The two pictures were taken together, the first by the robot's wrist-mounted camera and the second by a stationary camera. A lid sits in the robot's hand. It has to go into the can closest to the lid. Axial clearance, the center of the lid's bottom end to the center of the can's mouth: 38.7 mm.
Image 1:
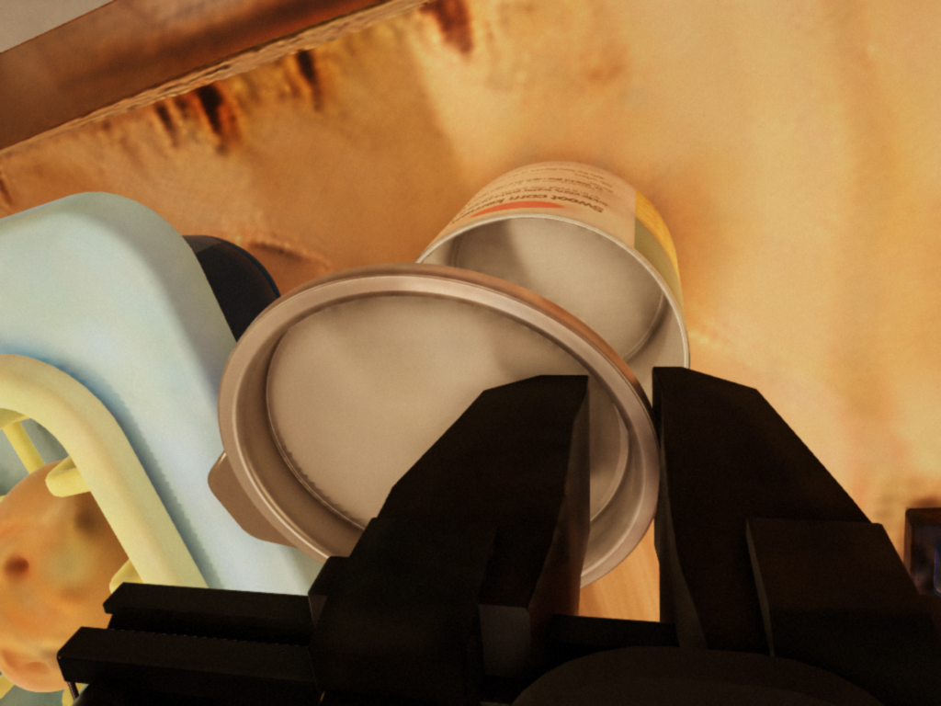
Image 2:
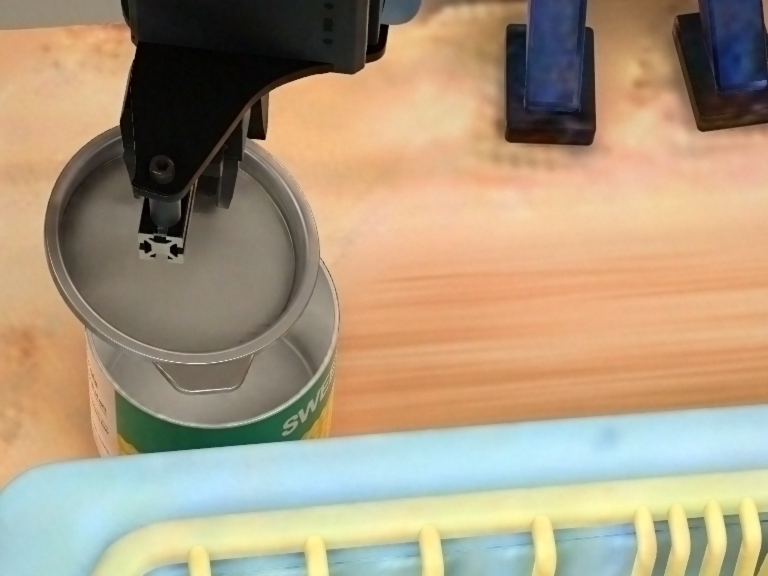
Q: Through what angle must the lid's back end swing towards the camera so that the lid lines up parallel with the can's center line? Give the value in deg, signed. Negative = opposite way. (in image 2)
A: -1
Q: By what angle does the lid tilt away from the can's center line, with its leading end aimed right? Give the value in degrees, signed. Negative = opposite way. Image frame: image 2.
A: -11
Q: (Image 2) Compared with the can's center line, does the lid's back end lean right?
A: Yes
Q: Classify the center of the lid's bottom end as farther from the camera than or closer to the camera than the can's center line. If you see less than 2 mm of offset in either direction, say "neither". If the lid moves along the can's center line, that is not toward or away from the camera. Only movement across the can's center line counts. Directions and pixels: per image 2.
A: Closer
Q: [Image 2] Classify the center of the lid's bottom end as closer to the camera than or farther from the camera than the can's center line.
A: Closer
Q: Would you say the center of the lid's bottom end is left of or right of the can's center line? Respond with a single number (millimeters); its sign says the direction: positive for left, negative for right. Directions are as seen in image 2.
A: 8.2
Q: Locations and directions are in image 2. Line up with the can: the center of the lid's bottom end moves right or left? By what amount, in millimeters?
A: Right, 8.2 mm
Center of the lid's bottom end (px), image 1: (444,427)
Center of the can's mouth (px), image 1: (530,363)
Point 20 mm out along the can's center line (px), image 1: (515,411)
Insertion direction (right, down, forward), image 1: [0.20, -0.40, 0.89]
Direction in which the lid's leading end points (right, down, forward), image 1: [0.18, -0.57, 0.80]
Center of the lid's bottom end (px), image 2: (176,255)
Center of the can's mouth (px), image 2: (212,313)
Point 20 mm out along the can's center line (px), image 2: (212,272)
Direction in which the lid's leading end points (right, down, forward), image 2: [-0.25, 0.45, 0.86]
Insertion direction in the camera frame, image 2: [-0.05, 0.48, 0.88]
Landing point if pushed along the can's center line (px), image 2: (177,336)
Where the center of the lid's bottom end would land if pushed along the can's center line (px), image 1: (491,329)
